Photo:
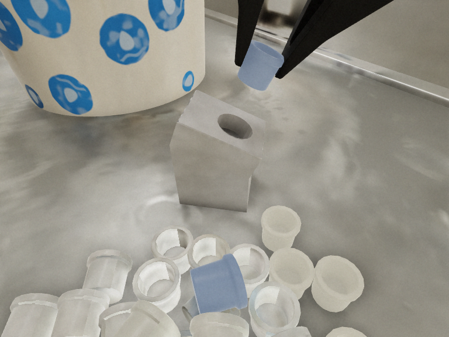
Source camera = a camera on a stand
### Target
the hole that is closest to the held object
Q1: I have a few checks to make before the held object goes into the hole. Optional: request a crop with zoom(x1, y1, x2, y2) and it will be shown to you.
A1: zoom(170, 30, 300, 160)
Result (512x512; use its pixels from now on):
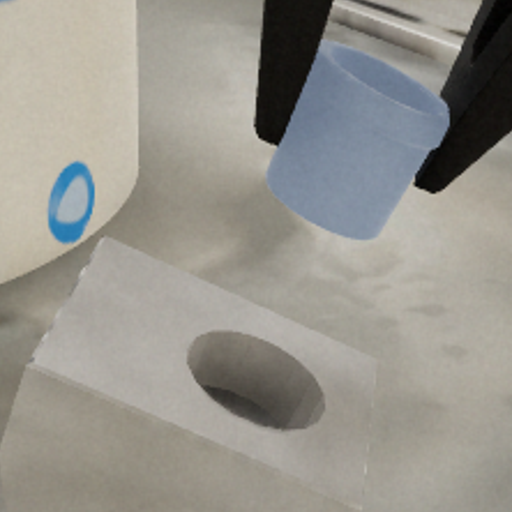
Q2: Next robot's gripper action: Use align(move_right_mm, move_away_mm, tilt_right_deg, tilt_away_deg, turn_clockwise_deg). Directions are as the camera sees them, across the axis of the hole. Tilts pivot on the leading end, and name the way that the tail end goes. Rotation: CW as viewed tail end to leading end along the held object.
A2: align(2.7, -9.0, -1, -5, 0)
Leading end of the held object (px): (321, 206)
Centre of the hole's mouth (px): (257, 378)
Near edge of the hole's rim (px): (238, 416)
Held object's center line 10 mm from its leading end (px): (359, 134)
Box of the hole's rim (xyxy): [187, 330, 325, 430]
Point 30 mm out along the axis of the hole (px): (357, 183)
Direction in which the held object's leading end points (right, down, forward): [-0.41, 0.71, 0.58]
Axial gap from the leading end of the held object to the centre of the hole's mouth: 21.9 mm
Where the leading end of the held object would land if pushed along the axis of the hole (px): (255, 340)
